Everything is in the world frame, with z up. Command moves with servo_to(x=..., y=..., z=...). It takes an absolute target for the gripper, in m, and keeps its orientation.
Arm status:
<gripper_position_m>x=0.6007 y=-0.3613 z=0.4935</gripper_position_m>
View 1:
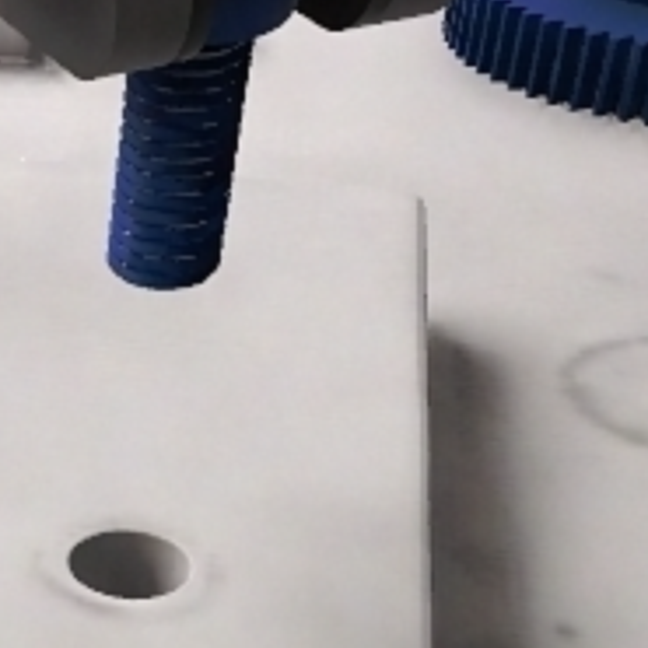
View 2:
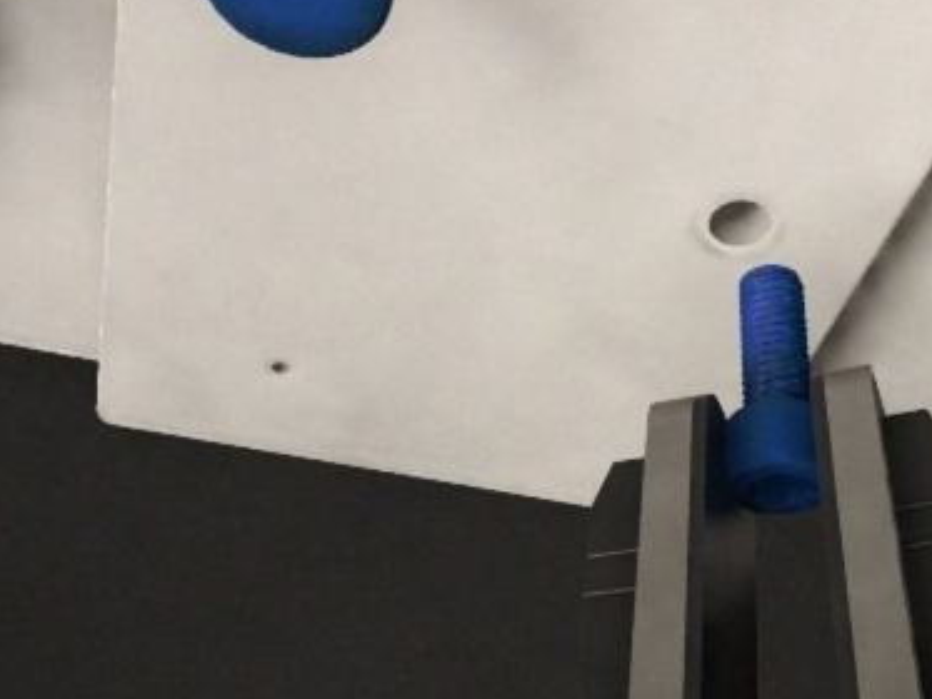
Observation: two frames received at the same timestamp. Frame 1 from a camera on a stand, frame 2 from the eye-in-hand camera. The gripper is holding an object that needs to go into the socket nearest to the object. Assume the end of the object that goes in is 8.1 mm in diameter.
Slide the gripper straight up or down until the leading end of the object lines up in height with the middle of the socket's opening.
servo_to(x=0.6007, y=-0.3613, z=0.4733)
